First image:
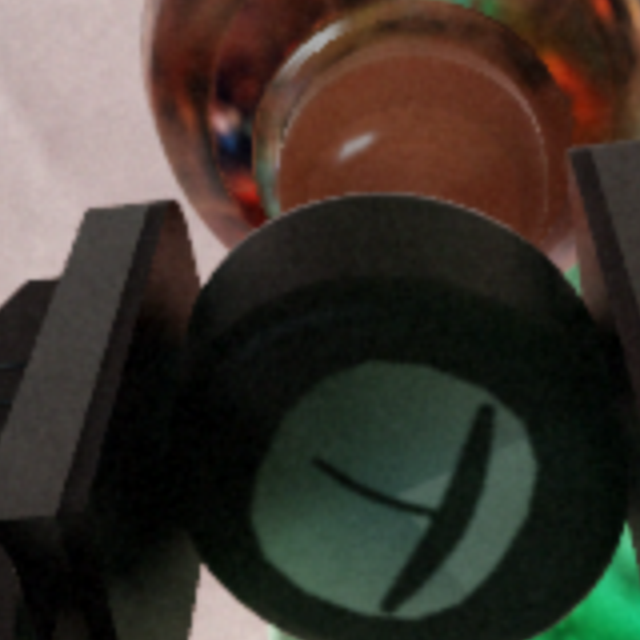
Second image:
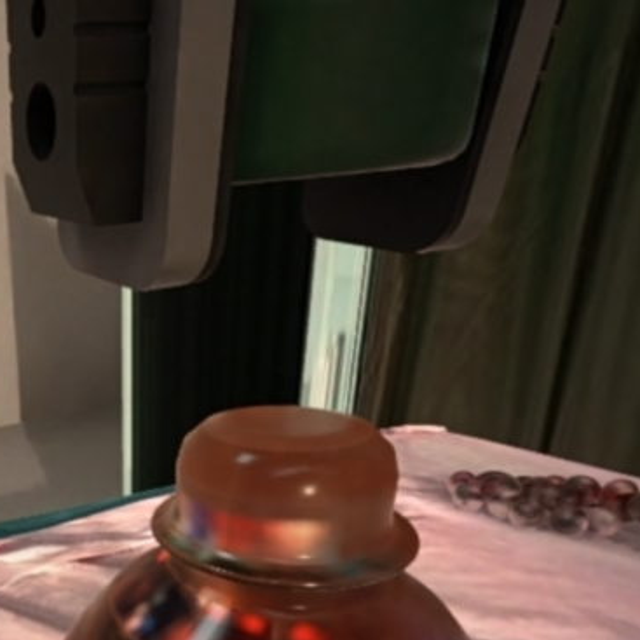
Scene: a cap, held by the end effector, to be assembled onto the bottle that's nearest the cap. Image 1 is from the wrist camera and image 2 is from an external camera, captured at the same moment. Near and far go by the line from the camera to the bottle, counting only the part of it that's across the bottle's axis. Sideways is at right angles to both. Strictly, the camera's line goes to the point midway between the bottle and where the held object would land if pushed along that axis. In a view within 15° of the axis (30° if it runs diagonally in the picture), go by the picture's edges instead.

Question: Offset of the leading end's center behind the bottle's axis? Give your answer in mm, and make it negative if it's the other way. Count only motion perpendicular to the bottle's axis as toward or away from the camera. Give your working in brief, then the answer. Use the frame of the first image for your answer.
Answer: The first image: leading end at (391, 362), bottle at (413, 211)
The second image: leading end at (292, 178), bottle at (286, 420)
Let g be the gap along the axis, d the offset away from the first image's camera, and s the offset to the right in the first image
s ≈ -2.3 mm
In the first image it looks 11.0 mm out along the axis: 0.39 g + 0.92 d + 0.02 s = 11.0
In the second image it looks 25.9 mm out along the axis: 0.96 g - 0.21 d + 0.17 s = 25.9
Solving: g = 27.5 mm, d = 0.4 mm
=> +0.4
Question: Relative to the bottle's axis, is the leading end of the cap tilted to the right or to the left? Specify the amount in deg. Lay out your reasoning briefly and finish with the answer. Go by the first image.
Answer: Leading end at (391, 362)
10 mm back along its center line: (390, 442)
If it were straight, that would be at (392, 434)
The difference has a component of 2.5 px to the left
At about 14.61 px/mm, that's 2.5 / 14.61 = 0.2 mm
Its back end leans asin(0.2 / 10) = 1° that way, so its leading end points to the right
=> 1° right
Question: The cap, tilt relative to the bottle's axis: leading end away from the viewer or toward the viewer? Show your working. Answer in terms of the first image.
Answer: If it were straight, the cap would be seen about 28° from end-on
It's seen about 32° from end-on
Its back end leans 32 - 28 = 4° away from the viewer, so its leading end points toward the viewer
=> toward
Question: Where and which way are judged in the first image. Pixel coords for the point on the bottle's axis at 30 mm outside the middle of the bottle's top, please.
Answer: (422, 373)
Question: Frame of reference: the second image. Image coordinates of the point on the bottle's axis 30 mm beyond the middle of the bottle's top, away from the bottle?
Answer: (309, 150)
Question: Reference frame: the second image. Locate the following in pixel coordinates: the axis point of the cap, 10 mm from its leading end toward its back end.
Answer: (303, 69)
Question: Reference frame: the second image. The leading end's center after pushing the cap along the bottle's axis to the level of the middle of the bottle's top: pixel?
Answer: (272, 423)
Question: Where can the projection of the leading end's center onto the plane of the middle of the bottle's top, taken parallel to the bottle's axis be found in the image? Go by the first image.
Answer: (389, 216)
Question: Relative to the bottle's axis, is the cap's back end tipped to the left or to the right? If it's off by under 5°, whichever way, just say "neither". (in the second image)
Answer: neither
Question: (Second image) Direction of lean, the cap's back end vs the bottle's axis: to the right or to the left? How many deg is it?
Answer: 1° right
